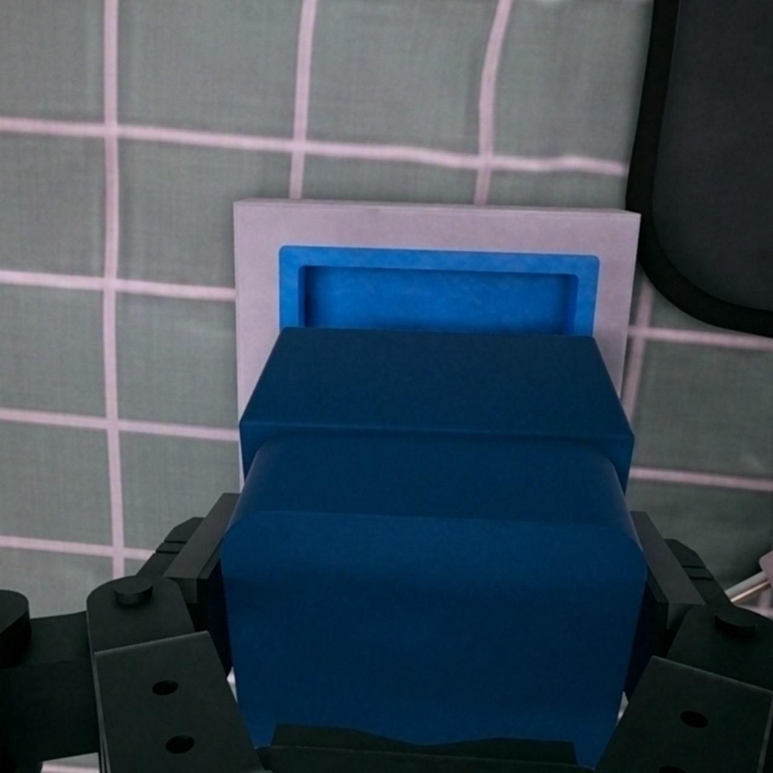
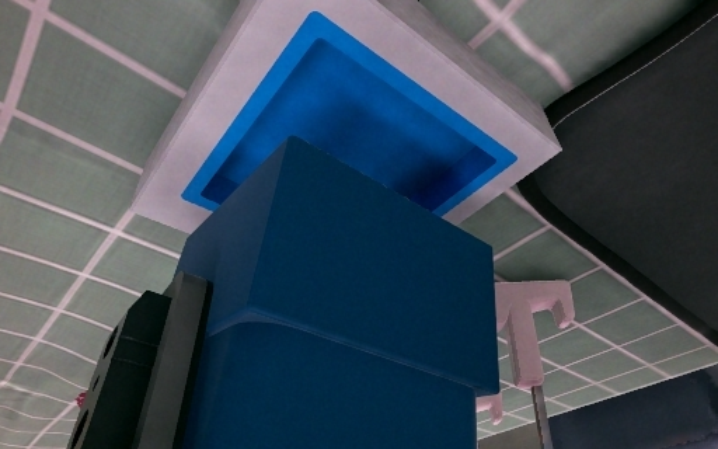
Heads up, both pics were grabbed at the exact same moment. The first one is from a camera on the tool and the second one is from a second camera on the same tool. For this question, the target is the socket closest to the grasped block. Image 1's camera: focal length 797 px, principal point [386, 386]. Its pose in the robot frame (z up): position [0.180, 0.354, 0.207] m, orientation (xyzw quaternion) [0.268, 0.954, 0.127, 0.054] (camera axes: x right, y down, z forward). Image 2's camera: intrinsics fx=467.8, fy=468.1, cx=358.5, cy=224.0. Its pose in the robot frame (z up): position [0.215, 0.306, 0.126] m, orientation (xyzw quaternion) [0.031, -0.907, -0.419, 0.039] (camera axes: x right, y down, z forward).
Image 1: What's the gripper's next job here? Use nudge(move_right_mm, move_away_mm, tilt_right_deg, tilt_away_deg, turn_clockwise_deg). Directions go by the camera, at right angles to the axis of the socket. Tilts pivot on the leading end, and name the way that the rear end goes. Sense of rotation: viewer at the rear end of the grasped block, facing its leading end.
nudge(0.8, -7.5, 3, -12, 1)
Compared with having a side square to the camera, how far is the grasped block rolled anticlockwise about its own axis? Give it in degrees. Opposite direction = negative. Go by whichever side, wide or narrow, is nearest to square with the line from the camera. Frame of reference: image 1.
0
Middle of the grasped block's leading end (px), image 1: [431, 463]
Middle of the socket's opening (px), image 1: [431, 403]
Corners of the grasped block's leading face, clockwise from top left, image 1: [280, 325], [596, 335], [562, 581], [295, 569]
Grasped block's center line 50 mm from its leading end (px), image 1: [427, 631]
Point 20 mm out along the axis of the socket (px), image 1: [433, 430]
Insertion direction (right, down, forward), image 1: [0.03, -0.27, 0.96]
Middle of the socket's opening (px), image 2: [345, 178]
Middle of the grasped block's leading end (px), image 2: [331, 242]
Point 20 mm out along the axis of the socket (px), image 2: [347, 229]
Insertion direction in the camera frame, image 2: [-0.04, -0.76, 0.65]
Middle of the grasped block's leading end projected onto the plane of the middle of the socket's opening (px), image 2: [331, 192]
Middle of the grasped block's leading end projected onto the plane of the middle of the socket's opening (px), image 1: [430, 433]
